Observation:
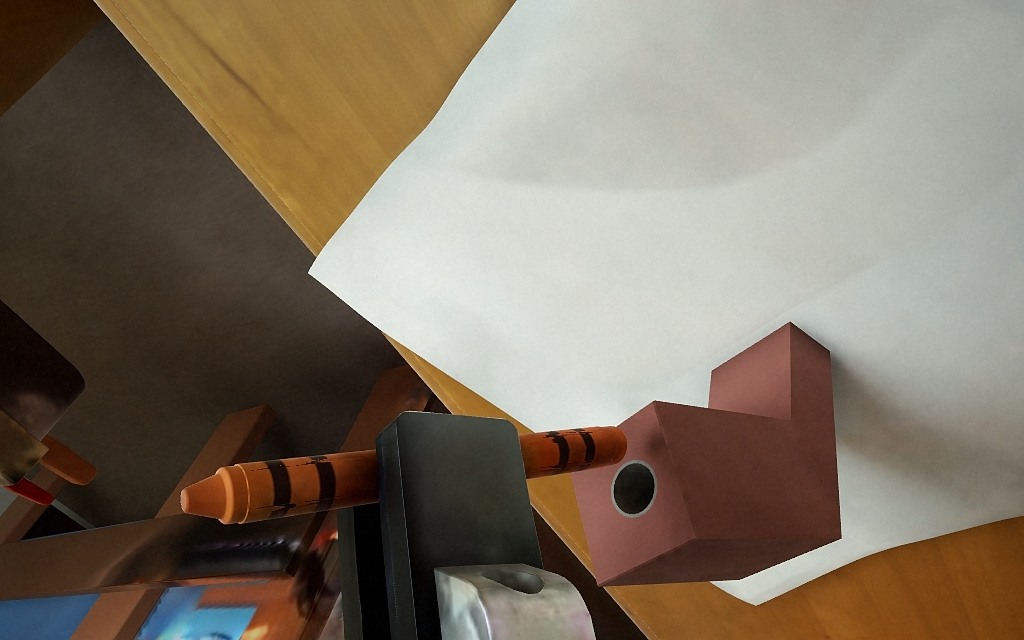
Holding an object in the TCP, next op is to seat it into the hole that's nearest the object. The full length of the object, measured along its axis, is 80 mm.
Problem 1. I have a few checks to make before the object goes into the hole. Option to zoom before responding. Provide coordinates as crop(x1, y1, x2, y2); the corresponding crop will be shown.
crop(460, 300, 730, 570)
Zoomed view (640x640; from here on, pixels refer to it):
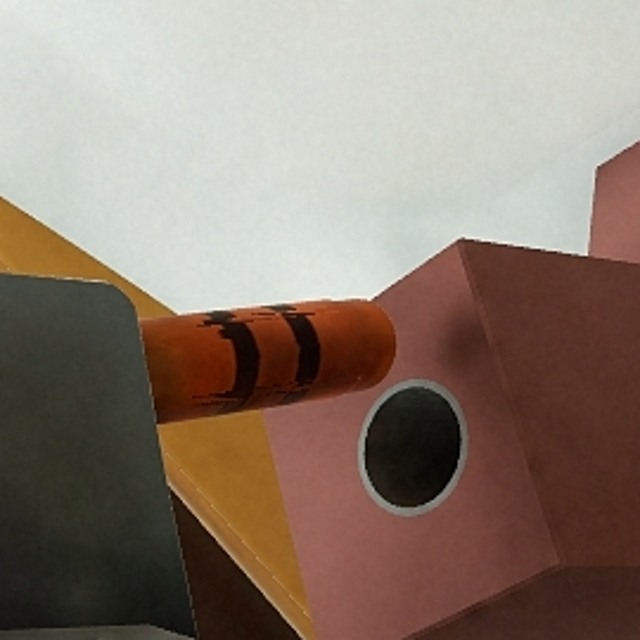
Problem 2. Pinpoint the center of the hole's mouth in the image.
(411, 447)
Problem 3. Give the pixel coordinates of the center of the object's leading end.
(361, 344)
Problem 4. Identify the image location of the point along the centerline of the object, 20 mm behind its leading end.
(179, 368)
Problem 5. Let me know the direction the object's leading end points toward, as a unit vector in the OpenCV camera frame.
[0.78, 0.01, 0.62]
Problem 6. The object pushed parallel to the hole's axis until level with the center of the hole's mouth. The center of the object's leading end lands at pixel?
(453, 352)
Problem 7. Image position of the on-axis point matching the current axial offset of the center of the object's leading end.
(319, 442)
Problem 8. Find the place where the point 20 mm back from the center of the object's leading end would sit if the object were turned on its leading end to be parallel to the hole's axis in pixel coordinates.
(170, 326)
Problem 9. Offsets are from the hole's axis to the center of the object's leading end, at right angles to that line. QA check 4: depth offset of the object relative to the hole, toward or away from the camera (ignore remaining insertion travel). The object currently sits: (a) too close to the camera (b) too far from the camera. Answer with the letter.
a
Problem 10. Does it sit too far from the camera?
No.
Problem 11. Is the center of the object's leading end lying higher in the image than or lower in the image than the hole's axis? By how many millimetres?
higher, 8 mm
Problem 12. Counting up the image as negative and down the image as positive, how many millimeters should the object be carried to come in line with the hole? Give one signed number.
+8 mm
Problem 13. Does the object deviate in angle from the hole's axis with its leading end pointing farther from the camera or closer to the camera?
farther
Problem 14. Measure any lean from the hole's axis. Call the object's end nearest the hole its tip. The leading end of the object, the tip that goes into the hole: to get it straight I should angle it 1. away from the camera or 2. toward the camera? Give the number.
2
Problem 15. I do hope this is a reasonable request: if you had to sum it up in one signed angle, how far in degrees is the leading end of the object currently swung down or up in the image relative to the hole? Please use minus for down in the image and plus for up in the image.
+9°
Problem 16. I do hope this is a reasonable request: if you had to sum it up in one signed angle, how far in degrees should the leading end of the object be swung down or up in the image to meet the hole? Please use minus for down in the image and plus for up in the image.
-9°
